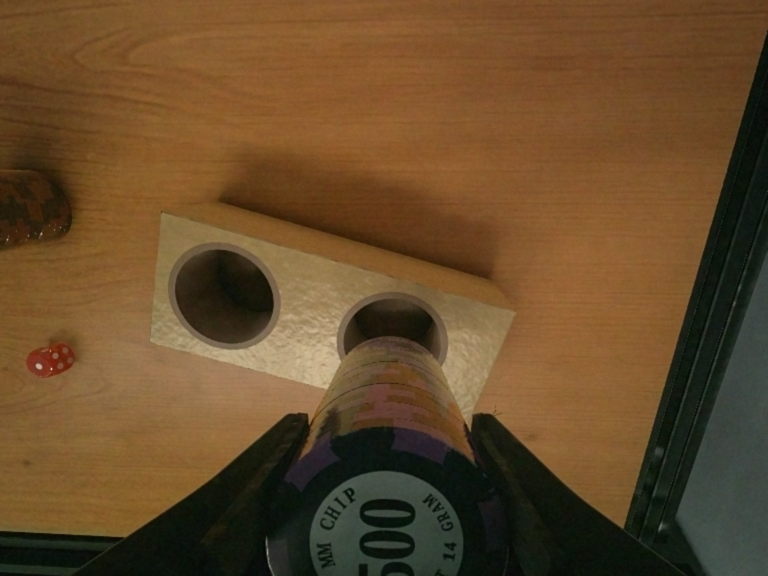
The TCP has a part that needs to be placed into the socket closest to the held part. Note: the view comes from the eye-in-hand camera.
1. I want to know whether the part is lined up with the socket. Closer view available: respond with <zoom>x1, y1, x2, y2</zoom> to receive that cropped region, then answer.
<zoom>250, 166, 660, 576</zoom>
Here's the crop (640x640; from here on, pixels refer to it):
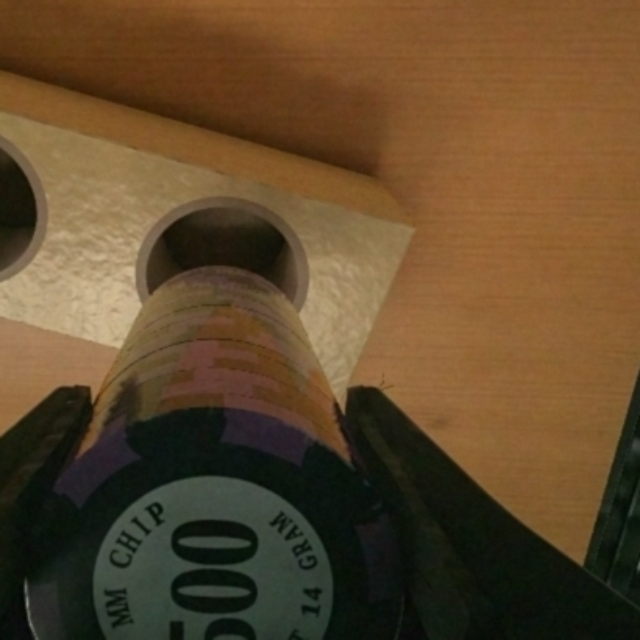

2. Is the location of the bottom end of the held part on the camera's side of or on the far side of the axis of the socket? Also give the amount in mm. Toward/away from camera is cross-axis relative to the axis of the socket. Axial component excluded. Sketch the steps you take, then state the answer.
Leading end at (217, 353), socket at (221, 278)
Gap along the axis ≈ 38.2 mm
Pushed straight in, it lands at (221, 277)
Its miss has a component of 1.9 px towards the camera
Scale that way ≈ 3.16 px/mm
Offset = 1.9 / 3.16 = 0.6 mm
Answer: camera's side, 0.6 mm

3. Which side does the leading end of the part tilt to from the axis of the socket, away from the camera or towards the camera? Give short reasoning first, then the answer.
Leading end at (217, 353)
50 mm back along its center line: (215, 485)
If it were straight, that would be at (207, 556)
The difference has a component of 63.3 px towards the camera
At about 5.59 px/mm, that's 63.3 / 5.59 = 11.3 mm
Its tail end leans asin(11.3 / 50) = 13° that way, so its leading end points away from the camera
Answer: away

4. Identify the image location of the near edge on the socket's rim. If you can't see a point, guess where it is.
(225, 206)

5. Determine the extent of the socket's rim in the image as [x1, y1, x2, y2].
[145, 207, 298, 345]

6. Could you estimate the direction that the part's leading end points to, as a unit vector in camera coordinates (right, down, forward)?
[0.02, -0.08, 1.00]

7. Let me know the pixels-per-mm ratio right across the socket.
3.5
